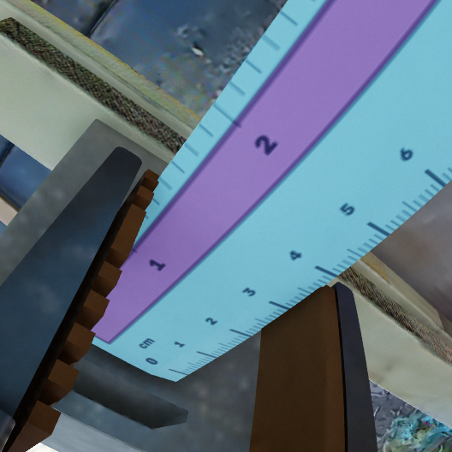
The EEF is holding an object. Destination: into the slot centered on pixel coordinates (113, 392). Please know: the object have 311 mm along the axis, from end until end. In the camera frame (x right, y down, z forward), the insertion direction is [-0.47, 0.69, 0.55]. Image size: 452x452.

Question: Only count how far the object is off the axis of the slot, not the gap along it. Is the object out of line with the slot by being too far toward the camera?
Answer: No
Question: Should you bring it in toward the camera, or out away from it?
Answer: In toward the camera
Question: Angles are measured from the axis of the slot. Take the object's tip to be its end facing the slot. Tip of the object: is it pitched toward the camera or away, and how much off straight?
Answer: Away, 4.3°
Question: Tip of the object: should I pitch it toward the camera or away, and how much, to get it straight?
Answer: Toward, 4.3°
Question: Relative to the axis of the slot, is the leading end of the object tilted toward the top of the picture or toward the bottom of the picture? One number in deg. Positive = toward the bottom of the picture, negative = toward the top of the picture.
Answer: -2.0
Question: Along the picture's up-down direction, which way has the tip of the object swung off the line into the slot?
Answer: Upward
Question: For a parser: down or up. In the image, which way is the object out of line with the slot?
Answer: up
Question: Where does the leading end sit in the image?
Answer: (116, 352)
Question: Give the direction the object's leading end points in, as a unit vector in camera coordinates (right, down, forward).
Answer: [-0.44, 0.65, 0.62]
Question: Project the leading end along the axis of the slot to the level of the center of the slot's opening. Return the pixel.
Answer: (109, 358)
